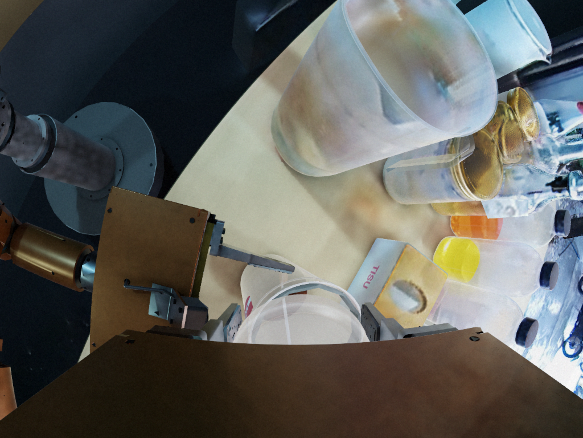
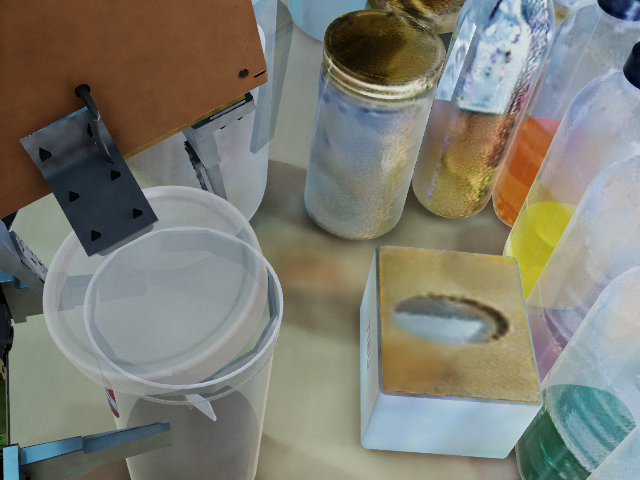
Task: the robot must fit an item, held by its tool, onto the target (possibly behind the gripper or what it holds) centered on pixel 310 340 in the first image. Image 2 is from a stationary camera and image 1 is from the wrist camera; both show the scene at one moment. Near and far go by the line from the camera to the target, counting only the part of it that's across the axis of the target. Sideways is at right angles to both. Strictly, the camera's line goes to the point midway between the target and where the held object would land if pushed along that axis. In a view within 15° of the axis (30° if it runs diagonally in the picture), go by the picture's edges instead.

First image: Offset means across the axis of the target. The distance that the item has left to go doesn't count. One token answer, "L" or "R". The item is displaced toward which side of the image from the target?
L

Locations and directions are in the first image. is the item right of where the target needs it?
no

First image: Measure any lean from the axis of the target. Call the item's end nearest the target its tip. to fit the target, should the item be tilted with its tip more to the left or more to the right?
left

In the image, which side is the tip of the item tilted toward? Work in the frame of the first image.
Right

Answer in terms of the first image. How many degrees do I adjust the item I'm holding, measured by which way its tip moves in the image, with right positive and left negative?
-13°
